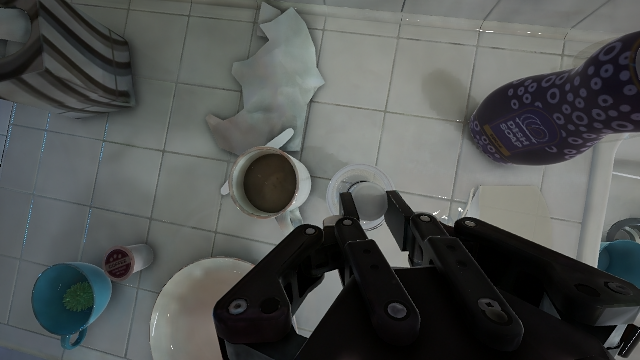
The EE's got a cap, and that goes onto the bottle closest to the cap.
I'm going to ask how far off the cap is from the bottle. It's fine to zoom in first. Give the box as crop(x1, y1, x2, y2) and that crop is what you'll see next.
crop(310, 170, 410, 270)
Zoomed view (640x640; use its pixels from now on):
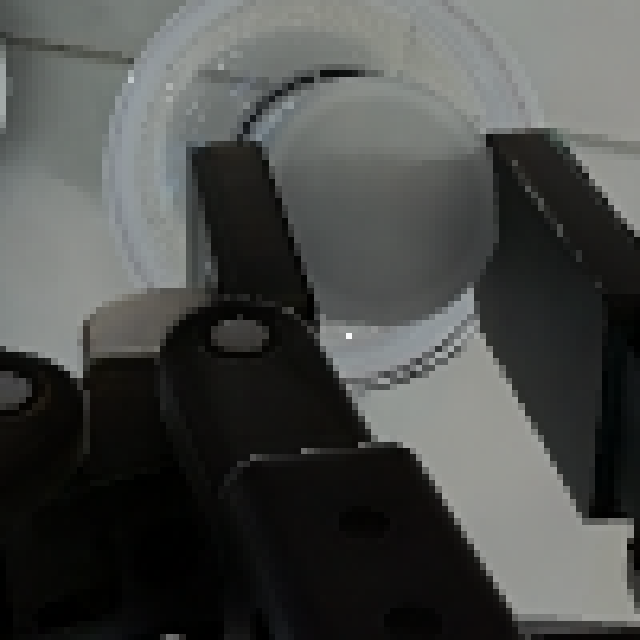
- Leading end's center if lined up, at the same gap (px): (347, 186)
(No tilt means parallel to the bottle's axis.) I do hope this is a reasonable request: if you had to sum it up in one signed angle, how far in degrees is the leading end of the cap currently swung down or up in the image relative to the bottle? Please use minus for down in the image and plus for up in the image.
-5.3°
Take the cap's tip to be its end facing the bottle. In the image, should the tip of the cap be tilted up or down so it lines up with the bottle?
up
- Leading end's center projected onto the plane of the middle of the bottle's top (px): (346, 201)
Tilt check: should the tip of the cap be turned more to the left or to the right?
right
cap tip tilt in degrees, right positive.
-8.0
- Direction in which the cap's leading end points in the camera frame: [-0.03, 0.13, 0.99]
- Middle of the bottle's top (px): (342, 183)
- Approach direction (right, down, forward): [0.11, 0.04, 0.99]
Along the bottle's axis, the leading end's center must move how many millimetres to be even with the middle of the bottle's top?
Hard to tell when looking along the axis: about 8 to 28 mm. A side view would help.
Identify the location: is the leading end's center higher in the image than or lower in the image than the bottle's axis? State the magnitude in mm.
2 mm lower
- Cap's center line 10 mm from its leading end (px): (372, 201)
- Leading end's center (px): (352, 206)
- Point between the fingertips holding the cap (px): (362, 227)
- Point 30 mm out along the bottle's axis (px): (358, 193)
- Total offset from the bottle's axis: 2 mm
